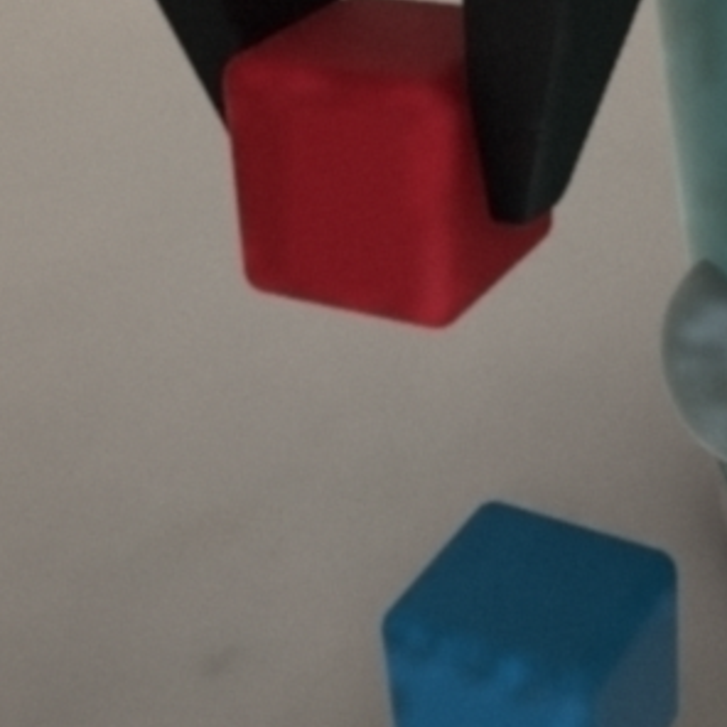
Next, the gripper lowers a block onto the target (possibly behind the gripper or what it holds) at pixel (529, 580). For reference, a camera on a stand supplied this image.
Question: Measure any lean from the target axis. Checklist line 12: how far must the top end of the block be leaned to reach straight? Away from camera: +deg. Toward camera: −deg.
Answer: -4°
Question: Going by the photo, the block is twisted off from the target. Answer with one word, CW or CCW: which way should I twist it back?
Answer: CW
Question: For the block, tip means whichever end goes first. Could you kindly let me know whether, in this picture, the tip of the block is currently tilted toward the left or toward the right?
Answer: The tip is tilted toward the left.
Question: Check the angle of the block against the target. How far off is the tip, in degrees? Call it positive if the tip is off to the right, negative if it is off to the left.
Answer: -2°
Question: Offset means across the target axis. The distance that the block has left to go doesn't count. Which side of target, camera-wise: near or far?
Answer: Far.
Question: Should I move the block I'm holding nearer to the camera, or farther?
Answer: I should move it nearer.
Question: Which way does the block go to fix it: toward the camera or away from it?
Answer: Toward the camera, 8 mm.
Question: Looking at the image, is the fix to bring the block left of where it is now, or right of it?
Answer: The fix is to bring it right.
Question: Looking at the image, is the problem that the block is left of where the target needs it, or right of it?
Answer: It's left of it.
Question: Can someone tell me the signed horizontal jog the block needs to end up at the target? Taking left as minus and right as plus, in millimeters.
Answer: +11 mm
